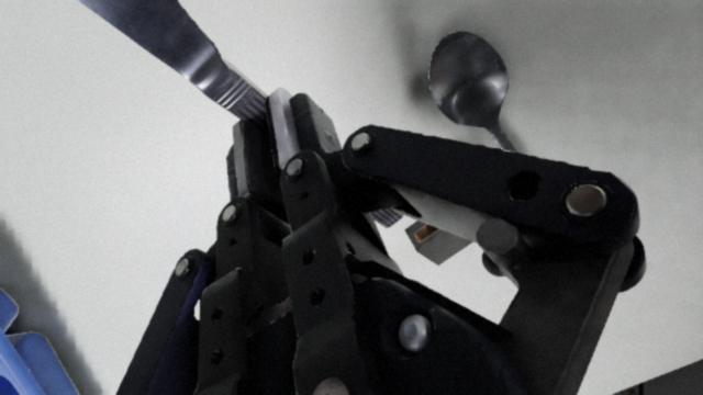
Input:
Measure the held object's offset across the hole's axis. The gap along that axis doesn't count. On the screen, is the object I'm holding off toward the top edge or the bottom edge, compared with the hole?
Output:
bottom
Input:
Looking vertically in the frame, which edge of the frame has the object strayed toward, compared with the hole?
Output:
The bottom edge
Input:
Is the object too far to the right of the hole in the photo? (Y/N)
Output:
N
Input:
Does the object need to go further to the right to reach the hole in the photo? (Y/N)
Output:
Y
